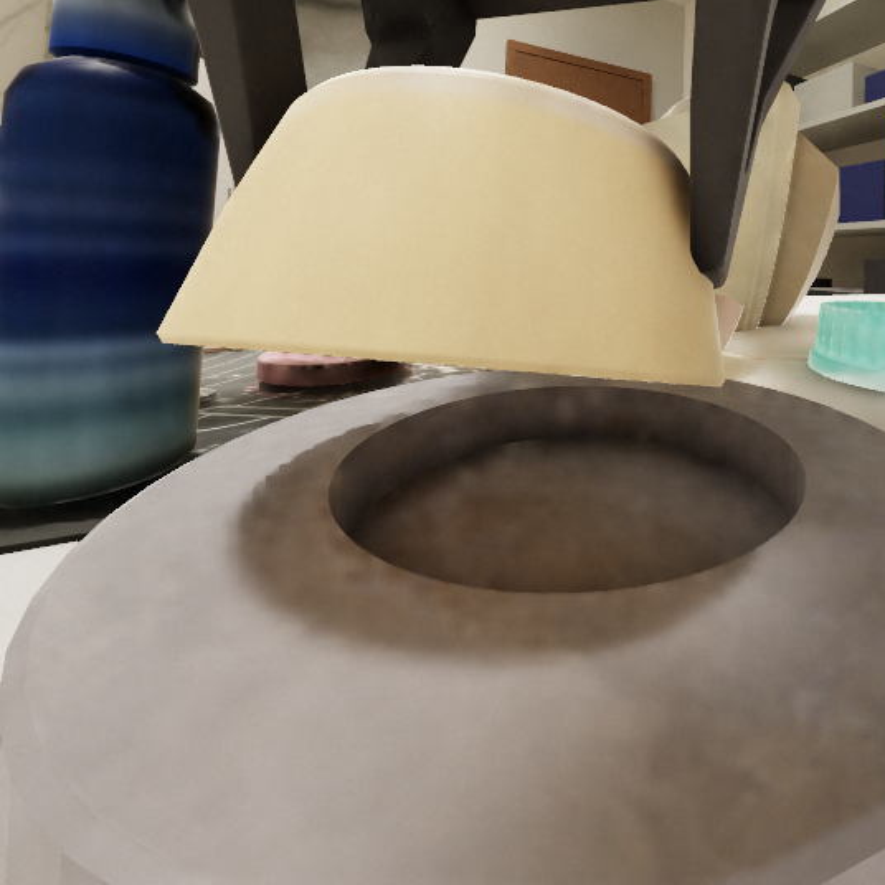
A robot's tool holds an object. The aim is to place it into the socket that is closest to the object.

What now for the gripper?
Tilt the object's upper end 6 degrees to the left and 13 degrees nearer to the camera, pivoting on its bottom. Move the object 1.44 cm to the right and 0.79 cm further from the camera. Then guide it straight in.

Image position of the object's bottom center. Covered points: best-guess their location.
(481, 368)

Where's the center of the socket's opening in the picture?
(579, 442)

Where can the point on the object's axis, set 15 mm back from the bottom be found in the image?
(498, 262)

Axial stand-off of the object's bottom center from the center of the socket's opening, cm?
1.40 cm

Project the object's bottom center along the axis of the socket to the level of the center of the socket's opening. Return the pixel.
(478, 471)
